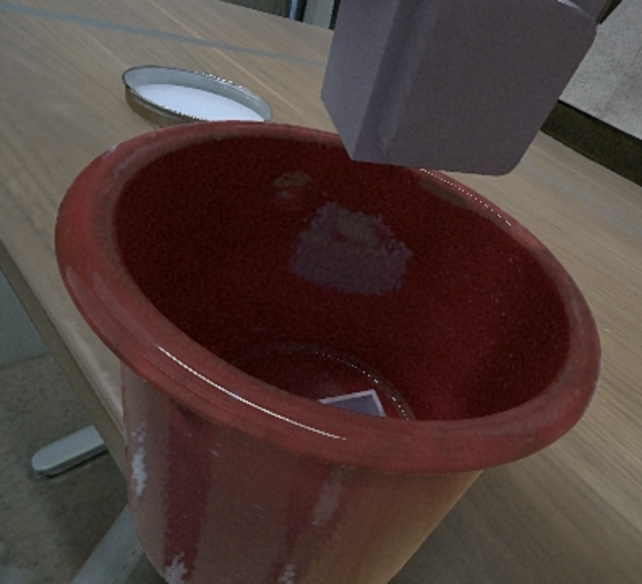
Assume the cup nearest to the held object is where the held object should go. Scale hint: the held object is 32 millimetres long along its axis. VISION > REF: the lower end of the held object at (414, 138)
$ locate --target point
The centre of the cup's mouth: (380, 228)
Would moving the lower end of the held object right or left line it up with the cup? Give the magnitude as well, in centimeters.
0.02 cm left
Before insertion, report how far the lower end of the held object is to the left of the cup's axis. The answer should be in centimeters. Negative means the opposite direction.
-0.02
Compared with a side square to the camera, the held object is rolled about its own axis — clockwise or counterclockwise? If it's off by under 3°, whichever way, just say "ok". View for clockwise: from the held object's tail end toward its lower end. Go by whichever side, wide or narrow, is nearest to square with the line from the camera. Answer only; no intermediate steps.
counterclockwise
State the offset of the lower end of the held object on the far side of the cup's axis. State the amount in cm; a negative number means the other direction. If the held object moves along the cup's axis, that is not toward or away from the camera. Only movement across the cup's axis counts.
+1.08
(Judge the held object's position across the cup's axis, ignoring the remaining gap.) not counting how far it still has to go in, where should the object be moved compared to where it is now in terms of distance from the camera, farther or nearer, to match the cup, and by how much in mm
nearer, 10.8 mm
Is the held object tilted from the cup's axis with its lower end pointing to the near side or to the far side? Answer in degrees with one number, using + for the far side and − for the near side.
+9
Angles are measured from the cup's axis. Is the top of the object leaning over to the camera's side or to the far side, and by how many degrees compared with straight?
To the camera's side, 9 degrees.
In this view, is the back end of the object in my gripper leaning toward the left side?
No
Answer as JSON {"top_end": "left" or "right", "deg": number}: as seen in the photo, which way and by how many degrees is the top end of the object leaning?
{"top_end": "right", "deg": 2}
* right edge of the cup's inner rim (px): (575, 302)
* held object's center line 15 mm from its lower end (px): (446, 57)
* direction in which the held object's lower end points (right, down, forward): [-0.36, 0.64, 0.67]
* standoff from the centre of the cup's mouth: 1.47 cm
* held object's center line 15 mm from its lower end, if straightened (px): (445, 53)
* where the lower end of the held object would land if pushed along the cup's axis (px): (389, 206)
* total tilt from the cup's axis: 9°
